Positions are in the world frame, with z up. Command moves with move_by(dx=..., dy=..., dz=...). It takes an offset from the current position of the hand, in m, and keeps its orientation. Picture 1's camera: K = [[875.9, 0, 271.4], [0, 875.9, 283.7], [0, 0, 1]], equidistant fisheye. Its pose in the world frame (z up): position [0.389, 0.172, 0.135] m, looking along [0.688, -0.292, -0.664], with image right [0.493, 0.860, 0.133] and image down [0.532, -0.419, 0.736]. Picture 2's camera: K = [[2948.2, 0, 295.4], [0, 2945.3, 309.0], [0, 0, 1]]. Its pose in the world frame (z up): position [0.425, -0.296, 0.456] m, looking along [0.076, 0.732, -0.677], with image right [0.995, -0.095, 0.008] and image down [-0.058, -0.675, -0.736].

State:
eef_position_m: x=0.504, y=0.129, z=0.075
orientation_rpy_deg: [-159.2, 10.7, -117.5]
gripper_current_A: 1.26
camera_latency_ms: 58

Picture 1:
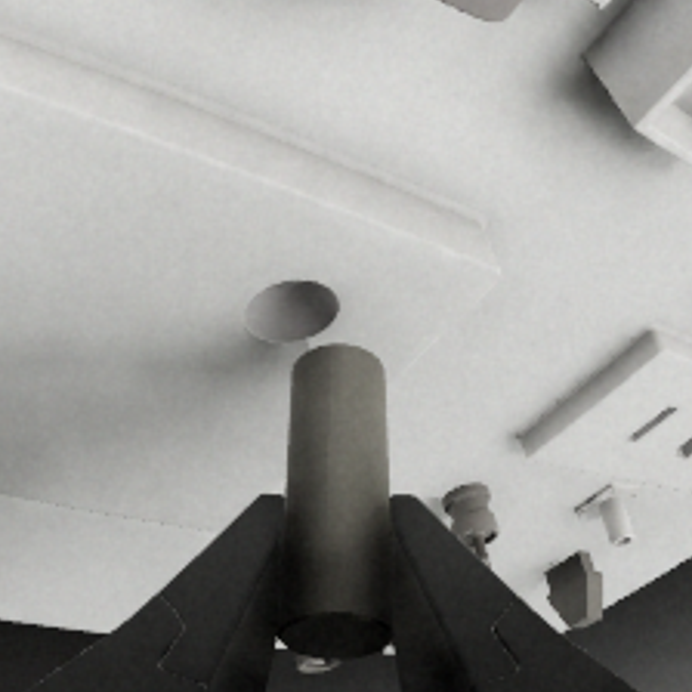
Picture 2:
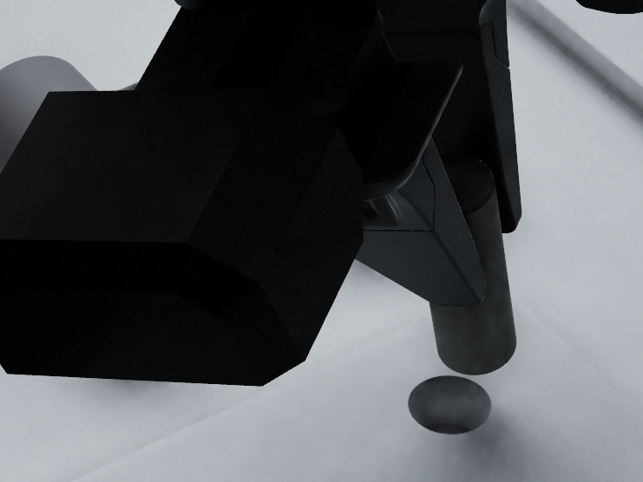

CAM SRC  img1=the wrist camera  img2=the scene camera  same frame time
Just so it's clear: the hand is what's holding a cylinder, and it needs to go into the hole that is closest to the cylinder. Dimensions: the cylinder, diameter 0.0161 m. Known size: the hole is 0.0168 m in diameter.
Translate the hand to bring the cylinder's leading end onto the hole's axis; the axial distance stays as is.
move_by(dx=-0.006, dy=-0.004, dz=0.000)
